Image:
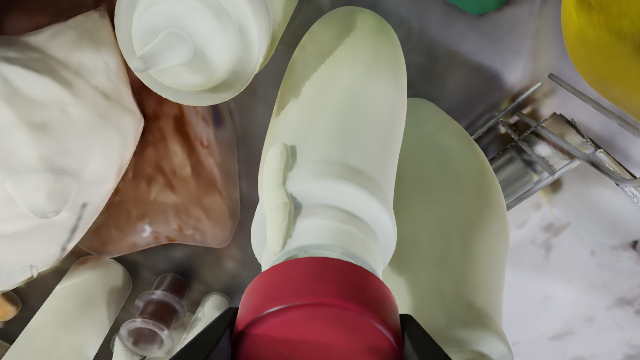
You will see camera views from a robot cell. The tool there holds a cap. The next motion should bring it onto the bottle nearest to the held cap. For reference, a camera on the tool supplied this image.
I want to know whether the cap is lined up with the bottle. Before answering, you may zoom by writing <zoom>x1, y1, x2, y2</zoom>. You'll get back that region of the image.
<zoom>240, 100, 500, 360</zoom>
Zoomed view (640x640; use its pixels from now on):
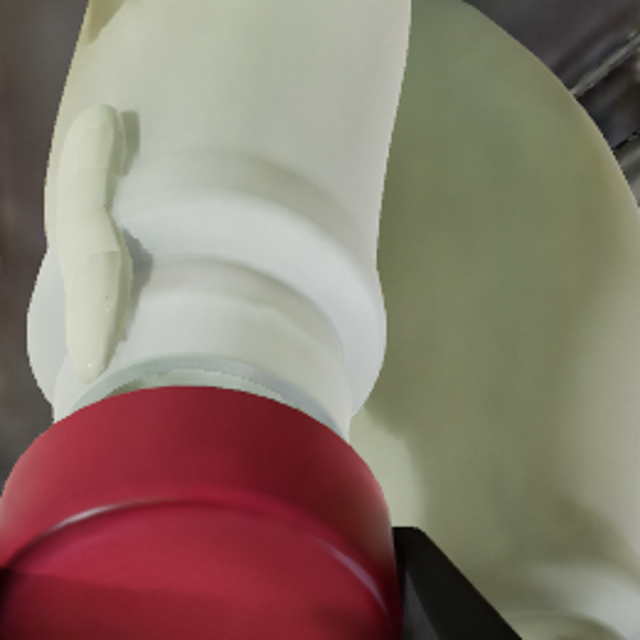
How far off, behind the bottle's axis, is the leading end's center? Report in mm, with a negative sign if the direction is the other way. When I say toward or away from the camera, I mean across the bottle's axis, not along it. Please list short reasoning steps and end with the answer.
Leading end at (193, 538), bottle at (193, 473)
Gap along the axis ≈ 12.1 mm
Pushed straight on, it lands at (198, 449)
Its miss has a component of 24.0 px toward the viewer
Scale that way ≈ 6.76 px/mm
Offset = 24.0 / 6.76 = 3.6 mm
=> -3.6
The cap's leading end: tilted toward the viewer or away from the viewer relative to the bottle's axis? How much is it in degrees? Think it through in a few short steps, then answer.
Leading end at (193, 538)
10 mm back along its center line: (189, 623)
If it were straight, that would be at (189, 625)
The difference has a component of 2.6 px toward the viewer
At about 7.27 px/mm, that's 2.6 / 7.27 = 0.4 mm
Its back end leans asin(0.4 / 10) = 2° that way, so its leading end points away from the viewer
=> Away, 2 degrees
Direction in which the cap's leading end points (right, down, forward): [0.04, -0.49, 0.87]
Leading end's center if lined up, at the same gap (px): (187, 562)
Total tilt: 2 degrees
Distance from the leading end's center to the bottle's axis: 3.6 mm
